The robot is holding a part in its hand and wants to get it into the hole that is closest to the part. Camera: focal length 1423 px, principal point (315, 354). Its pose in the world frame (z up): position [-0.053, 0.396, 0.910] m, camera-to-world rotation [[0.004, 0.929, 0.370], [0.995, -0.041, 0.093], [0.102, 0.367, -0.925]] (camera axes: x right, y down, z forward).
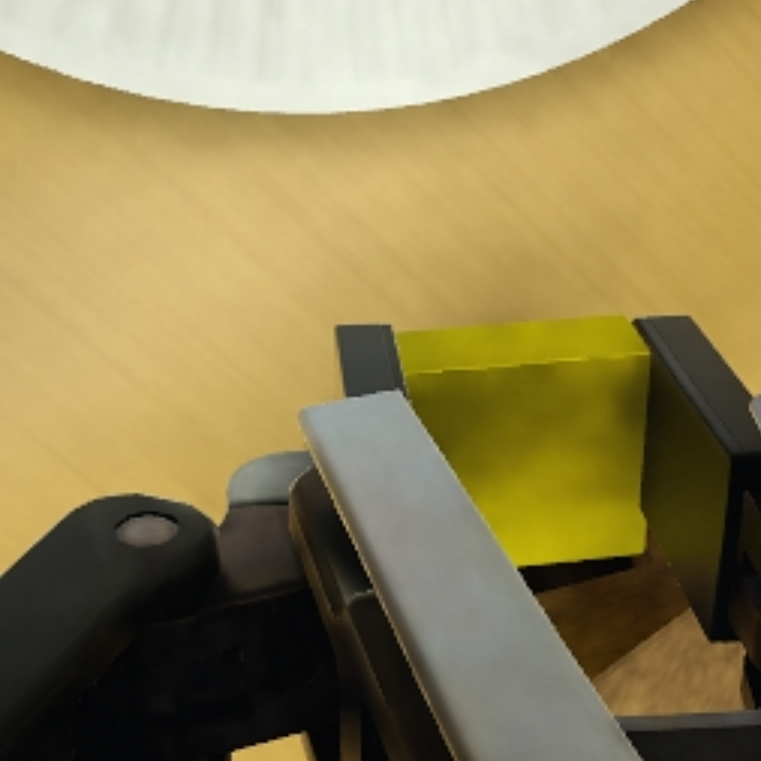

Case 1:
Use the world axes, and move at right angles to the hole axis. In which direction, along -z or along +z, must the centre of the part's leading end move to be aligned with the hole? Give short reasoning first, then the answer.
Move right ≈ 0.7 mm, along [-0.23, 0.97, 0.12]
Move farther from the camera ≈ 8.0 mm, along [-0.03, 0.12, -0.99]
z: 0.7 × 0.12 + 8.0 × -0.99 = -7.8 mm
So: -z
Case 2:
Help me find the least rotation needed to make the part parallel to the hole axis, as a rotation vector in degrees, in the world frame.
[0, -2, 12]
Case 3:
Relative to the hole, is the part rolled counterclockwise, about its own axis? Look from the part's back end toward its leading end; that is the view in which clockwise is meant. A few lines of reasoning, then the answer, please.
Across its leading end, its midline runs from (377, 555) to (629, 530)
Matched to the hole, that would run from (376, 552) to (631, 533)
So it's rolled about 3° counterclockwise
So: Yes
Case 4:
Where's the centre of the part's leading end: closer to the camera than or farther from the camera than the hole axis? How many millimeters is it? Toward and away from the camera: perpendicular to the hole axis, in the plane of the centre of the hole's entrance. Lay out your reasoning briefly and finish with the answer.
Leading end at (504, 542), hole at (516, 568)
Gap along the axis ≈ 9.0 mm
Pushed straight in, it lands at (518, 603)
Its miss has a component of 34.5 px closer to the camera
Scale that way ≈ 4.33 px/mm
Offset = 34.5 / 4.33 = 8.0 mm
So: Closer, 8.0 mm
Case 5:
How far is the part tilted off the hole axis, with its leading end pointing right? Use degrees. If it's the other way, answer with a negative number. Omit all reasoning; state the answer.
-12
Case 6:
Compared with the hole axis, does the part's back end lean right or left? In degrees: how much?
Right, 12 deg
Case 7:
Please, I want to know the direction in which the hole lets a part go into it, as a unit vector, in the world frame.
[0.97, 0.23, 0.00]
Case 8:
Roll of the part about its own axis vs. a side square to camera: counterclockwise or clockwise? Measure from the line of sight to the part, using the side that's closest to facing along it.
Counterclockwise
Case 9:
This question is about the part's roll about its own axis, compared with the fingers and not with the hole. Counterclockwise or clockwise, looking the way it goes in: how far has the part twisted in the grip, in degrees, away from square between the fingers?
counterclockwise, 6 degrees
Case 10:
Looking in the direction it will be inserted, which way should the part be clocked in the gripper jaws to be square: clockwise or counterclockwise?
Clockwise
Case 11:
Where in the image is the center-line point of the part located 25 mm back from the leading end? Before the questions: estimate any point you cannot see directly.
(511, 357)
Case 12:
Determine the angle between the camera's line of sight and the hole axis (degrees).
58 deg
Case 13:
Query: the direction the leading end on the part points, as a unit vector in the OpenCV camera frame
[0.02, 0.91, 0.40]
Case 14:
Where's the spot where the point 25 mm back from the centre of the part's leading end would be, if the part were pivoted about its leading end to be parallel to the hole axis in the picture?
(466, 361)
